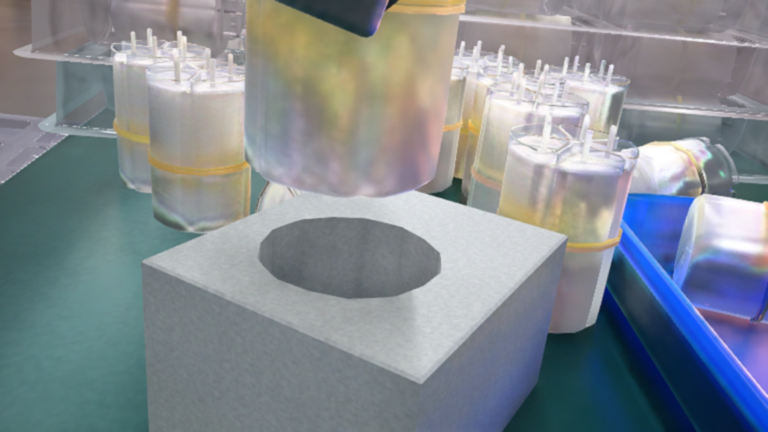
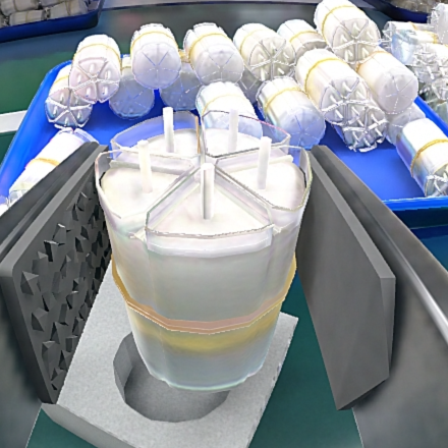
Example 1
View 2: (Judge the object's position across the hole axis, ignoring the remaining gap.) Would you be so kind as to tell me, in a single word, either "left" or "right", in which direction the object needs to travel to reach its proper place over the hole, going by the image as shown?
left
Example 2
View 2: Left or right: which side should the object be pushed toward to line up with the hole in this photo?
left
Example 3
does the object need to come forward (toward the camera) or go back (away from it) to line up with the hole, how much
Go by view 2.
back, 3 mm
